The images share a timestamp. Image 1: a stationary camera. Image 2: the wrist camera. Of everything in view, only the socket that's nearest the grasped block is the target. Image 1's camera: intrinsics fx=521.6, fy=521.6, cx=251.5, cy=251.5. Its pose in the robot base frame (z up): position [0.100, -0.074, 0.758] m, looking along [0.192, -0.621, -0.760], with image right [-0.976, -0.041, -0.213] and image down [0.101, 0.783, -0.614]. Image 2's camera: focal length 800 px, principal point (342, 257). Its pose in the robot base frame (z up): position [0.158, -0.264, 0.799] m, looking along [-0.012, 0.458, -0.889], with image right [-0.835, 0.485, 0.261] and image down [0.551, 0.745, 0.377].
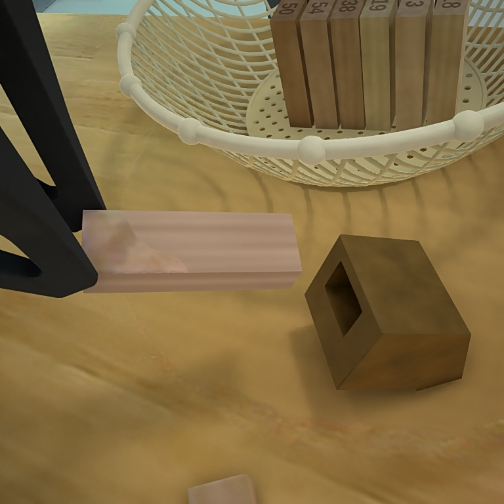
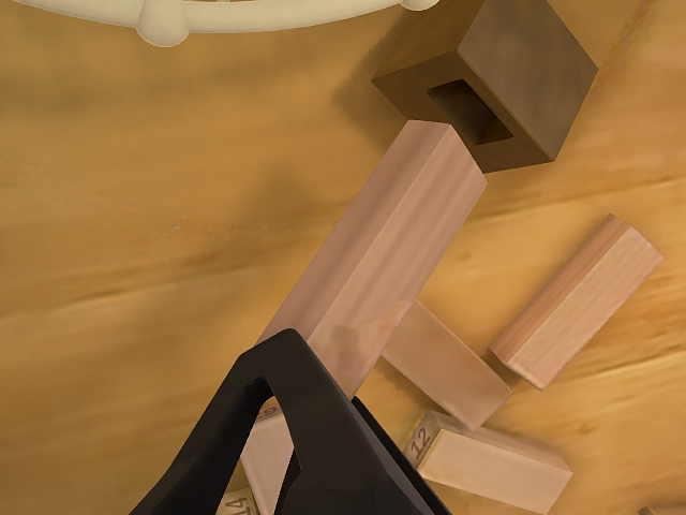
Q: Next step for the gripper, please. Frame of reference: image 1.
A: Swing the grasped block's tail end 4° up in the image and 6° toward the camera, pivoting on its leading end. Turn it 14° counterclockwise, as seen from its tail end. Move the grasped block 15.2 mm down in the image and 4.6 mm away from the camera. Then guide it straight in.
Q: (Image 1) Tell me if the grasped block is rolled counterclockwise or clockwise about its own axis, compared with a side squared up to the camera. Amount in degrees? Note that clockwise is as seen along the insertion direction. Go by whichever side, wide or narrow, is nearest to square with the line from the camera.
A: Counterclockwise, 28°
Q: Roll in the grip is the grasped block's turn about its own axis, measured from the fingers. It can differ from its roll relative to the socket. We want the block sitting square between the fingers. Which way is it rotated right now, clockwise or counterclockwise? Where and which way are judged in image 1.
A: Right now it's rotated clockwise, by 8°.
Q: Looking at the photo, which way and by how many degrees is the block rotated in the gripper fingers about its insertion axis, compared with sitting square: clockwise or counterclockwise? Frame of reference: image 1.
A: clockwise, 8°
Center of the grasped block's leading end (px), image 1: (291, 251)
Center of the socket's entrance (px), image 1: (342, 298)
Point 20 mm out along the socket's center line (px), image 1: (291, 296)
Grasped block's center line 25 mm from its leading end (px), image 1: (217, 251)
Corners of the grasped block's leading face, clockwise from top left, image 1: (292, 213), (303, 271), (290, 289), (280, 233)
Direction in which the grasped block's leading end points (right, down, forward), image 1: [0.96, 0.00, 0.27]
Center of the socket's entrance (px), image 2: (469, 113)
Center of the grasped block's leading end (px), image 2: (449, 150)
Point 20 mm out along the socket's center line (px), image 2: (438, 170)
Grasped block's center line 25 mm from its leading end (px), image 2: (395, 232)
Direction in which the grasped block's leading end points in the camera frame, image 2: [0.54, -0.80, 0.28]
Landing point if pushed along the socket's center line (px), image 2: (487, 81)
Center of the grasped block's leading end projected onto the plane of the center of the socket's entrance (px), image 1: (350, 255)
